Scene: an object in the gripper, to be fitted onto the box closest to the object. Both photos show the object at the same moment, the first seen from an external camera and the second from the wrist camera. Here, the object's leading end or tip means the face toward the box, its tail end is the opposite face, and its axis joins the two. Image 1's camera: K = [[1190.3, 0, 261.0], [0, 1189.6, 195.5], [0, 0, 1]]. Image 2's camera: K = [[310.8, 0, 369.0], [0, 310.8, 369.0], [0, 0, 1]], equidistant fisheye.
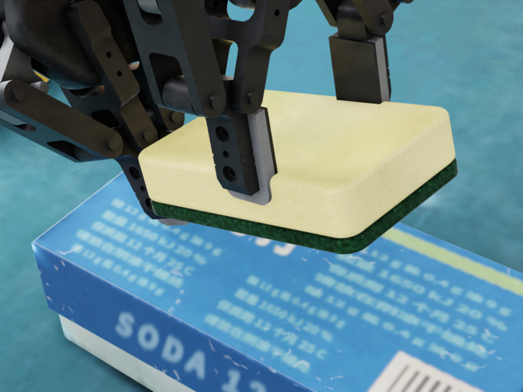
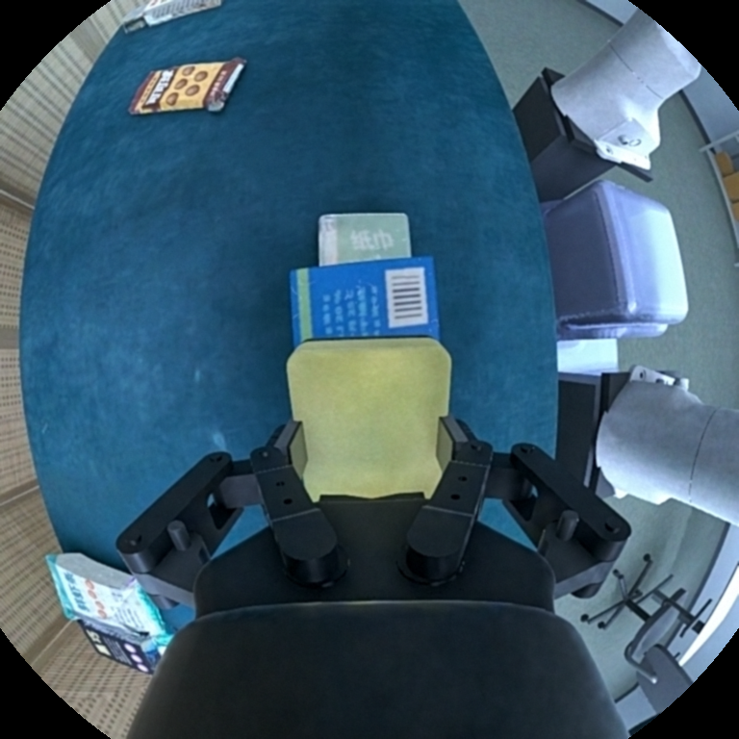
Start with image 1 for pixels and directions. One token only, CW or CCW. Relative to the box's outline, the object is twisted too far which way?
CW
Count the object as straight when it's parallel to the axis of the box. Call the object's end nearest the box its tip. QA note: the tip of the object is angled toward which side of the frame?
Right
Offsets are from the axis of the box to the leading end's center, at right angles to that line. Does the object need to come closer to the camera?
Yes.
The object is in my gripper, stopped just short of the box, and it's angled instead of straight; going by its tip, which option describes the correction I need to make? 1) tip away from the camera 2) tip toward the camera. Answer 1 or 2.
1
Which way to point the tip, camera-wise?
Away from the camera.
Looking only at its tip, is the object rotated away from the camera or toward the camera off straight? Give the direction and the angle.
Toward the camera, 14°
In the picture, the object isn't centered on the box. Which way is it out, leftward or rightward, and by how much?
Rightward, 4.4 mm
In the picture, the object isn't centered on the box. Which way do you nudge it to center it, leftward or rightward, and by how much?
Leftward, 4.4 mm
